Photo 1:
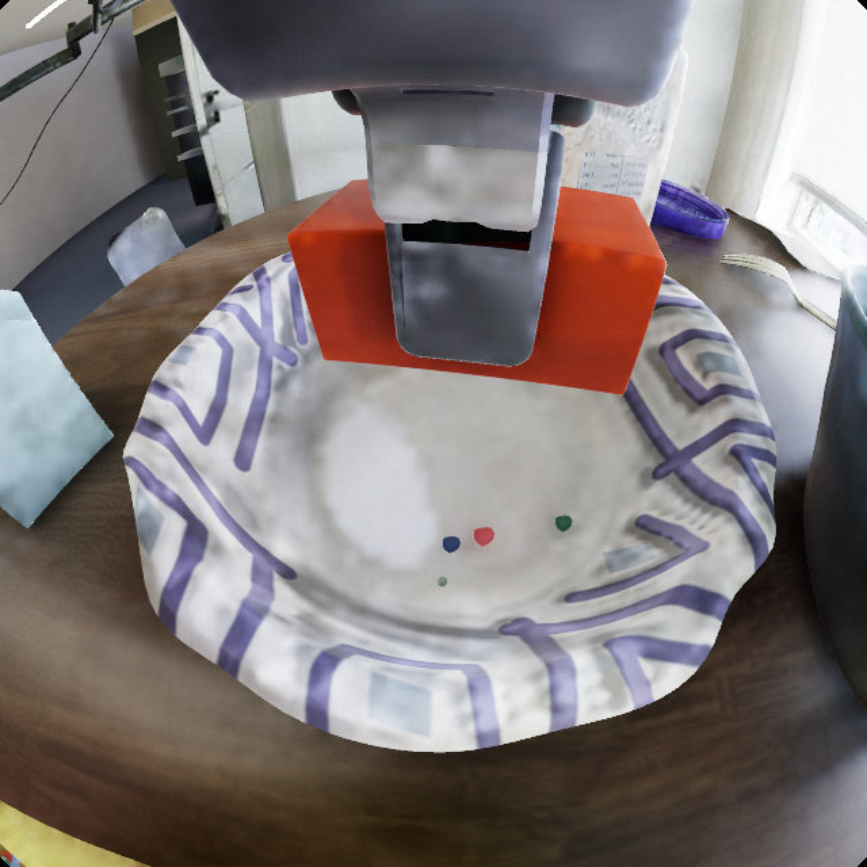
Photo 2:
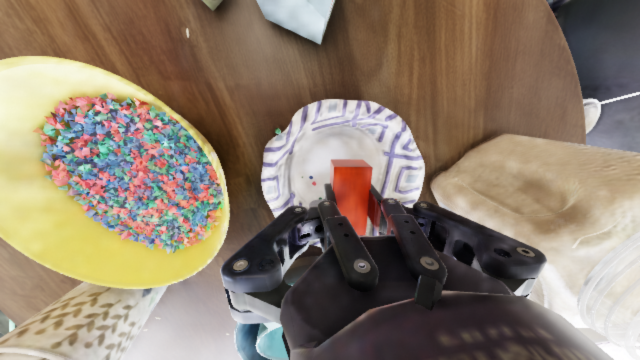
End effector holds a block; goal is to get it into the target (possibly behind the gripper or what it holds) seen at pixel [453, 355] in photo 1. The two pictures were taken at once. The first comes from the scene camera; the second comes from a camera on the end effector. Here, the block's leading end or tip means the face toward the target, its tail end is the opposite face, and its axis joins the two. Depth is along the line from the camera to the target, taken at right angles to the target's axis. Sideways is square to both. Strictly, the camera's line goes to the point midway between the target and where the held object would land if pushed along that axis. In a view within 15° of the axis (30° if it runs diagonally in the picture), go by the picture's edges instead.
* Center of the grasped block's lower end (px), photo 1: [478, 329]
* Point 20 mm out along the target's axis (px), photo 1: [455, 273]
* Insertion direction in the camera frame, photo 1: [0.01, 0.63, 0.78]
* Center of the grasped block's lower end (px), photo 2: [345, 190]
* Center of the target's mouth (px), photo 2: [341, 183]
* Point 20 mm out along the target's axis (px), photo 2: [344, 192]
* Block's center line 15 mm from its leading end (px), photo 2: [348, 196]
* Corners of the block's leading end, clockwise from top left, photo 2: [330, 158], [363, 159], [358, 218], [328, 219]
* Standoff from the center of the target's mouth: 5.5 mm
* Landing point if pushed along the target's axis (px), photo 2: [344, 188]
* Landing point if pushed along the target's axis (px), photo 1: [477, 349]

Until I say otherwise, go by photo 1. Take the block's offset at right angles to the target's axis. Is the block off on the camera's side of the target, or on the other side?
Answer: the other side

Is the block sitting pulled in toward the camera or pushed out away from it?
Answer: Pushed out away from the camera, 2.4 mm.

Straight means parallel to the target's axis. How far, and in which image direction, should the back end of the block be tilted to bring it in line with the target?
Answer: 3° to the right

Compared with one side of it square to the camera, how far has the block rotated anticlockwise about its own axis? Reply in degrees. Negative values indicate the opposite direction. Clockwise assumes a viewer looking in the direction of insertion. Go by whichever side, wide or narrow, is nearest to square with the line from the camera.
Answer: -8
